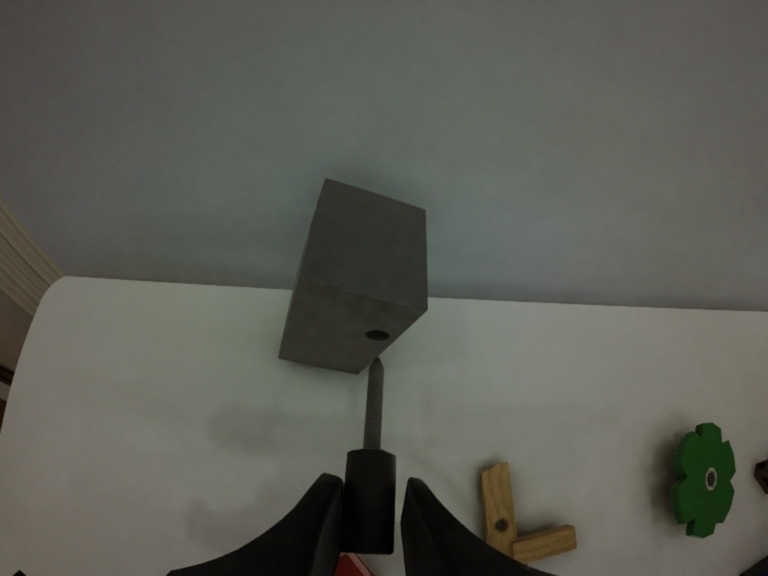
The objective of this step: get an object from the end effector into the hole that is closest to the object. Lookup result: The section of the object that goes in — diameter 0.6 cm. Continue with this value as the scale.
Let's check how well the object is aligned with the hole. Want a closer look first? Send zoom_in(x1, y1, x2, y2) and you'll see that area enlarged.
zoom_in(280, 270, 450, 440)
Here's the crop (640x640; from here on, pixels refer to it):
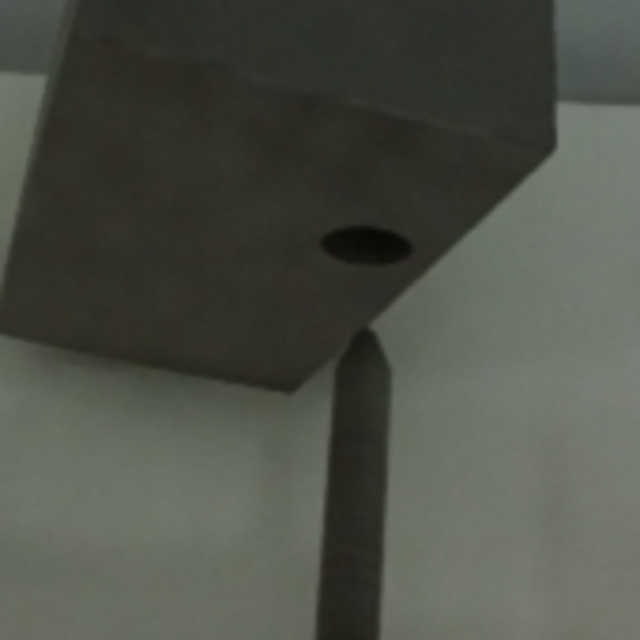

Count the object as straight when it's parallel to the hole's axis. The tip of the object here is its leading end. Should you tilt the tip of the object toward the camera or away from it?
toward

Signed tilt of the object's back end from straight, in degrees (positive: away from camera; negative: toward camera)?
-14°

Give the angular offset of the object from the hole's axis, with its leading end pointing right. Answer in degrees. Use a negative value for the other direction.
0

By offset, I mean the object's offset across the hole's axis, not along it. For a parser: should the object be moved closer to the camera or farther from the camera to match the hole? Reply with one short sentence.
It should be moved farther from the camera.

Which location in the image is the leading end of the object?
(366, 332)

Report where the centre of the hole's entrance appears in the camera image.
(366, 246)

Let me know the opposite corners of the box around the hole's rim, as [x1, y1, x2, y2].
[321, 227, 412, 265]

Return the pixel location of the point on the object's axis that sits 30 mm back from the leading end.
(349, 595)

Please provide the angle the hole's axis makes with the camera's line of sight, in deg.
66°

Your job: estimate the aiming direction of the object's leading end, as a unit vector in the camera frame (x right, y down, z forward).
[0.04, -0.69, 0.72]

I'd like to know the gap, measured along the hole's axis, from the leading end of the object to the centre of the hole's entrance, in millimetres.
12.2 mm

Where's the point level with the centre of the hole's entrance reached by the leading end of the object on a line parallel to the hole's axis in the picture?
(373, 229)

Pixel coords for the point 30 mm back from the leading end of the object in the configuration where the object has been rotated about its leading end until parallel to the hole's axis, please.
(345, 614)
